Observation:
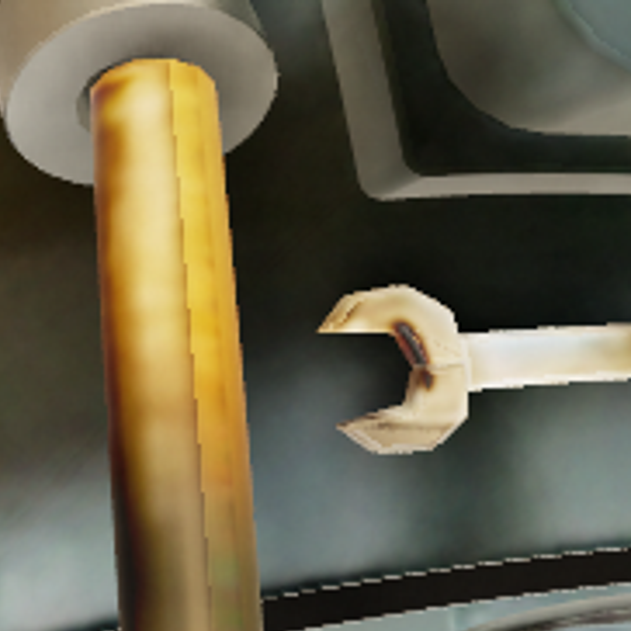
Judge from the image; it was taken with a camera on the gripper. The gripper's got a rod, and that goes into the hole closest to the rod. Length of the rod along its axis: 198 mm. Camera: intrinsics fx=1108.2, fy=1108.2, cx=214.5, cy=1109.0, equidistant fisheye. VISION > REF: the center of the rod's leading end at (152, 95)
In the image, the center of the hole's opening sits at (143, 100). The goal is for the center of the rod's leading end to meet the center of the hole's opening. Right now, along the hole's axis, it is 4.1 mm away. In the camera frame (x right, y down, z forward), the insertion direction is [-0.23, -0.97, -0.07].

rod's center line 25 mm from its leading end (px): (166, 279)
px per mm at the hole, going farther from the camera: 6.1
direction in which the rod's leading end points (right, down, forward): [-0.07, -0.97, -0.22]
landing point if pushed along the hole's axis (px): (144, 73)
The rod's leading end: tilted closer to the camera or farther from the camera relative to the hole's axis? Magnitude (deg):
7° closer
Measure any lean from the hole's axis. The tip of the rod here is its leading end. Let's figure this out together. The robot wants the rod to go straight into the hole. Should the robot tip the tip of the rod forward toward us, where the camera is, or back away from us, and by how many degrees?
Back away from us, 7 degrees.
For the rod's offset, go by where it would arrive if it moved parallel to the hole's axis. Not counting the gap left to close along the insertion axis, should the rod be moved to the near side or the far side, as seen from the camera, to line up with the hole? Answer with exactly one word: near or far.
far
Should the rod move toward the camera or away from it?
away
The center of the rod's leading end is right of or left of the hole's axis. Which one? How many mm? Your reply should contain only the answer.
1.1 mm right
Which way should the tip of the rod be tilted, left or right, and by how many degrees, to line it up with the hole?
Left, 11 degrees
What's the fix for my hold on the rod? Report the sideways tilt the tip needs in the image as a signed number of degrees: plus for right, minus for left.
-11°
